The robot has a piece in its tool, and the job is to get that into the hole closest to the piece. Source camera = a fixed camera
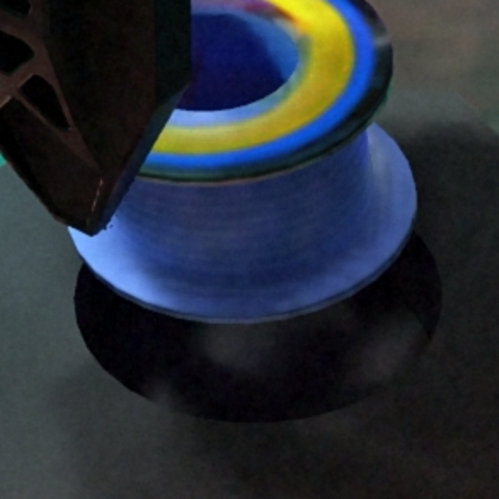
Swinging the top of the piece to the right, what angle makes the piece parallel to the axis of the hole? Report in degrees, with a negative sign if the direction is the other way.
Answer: 1
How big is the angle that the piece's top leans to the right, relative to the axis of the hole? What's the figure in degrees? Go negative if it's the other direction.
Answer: -1
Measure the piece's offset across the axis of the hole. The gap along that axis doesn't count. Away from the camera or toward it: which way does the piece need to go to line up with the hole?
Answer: toward
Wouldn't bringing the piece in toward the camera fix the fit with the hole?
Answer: Yes
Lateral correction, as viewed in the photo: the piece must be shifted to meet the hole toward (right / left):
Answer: Right
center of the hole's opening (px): [258, 290]
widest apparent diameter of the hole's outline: 368 px
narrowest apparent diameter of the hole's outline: 248 px
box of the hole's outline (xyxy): [73, 173, 441, 423]
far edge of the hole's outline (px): [254, 173]
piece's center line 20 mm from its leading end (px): [234, 71]
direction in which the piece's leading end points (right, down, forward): [0.04, 0.77, 0.64]
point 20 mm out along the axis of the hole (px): [255, 157]
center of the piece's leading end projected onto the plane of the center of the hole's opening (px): [241, 215]
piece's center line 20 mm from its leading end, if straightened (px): [237, 71]
